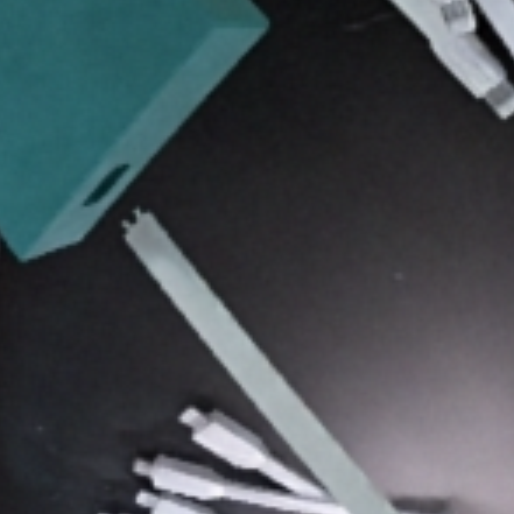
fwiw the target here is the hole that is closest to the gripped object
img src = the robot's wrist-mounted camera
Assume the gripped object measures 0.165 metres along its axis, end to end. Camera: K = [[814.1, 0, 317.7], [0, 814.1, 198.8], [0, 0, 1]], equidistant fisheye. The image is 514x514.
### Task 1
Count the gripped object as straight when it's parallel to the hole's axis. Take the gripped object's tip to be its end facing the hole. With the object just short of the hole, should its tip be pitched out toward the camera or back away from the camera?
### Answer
Out toward the camera
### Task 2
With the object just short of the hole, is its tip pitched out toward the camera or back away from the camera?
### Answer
Back away from the camera
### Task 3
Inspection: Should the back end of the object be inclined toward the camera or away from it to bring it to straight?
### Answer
The back end should be inclined 5° away from the camera.
